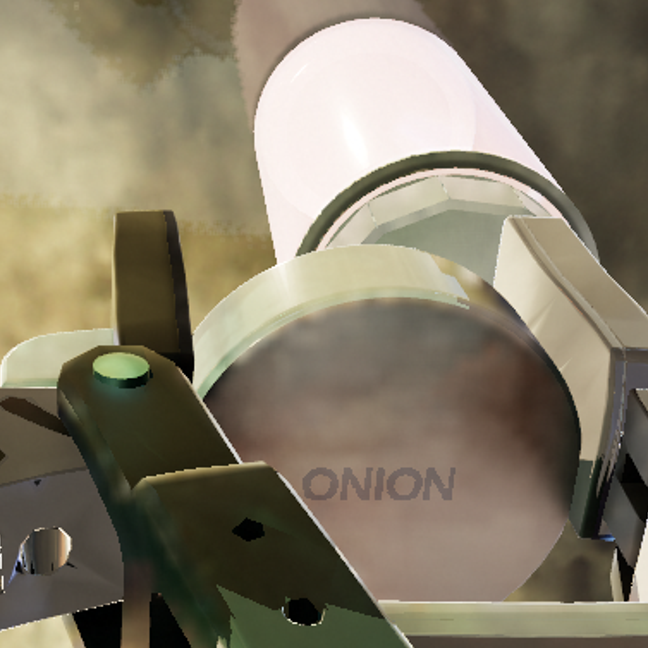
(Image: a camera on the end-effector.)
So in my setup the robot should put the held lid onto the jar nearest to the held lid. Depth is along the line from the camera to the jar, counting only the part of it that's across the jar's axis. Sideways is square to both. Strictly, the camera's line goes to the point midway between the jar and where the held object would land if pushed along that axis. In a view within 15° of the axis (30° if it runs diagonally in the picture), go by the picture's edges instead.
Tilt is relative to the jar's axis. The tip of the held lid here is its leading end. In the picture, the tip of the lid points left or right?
left
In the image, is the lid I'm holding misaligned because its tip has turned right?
No
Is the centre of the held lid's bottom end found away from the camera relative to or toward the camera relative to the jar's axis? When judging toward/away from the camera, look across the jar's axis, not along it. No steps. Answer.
Toward
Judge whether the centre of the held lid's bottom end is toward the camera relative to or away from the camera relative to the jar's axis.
Toward
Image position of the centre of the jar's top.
(457, 331)
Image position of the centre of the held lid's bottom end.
(353, 422)
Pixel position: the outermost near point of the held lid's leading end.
(291, 257)
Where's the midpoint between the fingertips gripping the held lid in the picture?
(323, 286)
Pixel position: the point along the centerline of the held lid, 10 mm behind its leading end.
(372, 469)
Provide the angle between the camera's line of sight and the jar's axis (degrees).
29
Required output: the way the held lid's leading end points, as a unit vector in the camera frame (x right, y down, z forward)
[-0.04, -0.38, 0.93]
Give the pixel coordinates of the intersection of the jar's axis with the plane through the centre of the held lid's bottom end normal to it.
(508, 444)
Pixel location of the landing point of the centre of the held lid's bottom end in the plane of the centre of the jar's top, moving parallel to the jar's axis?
(325, 312)
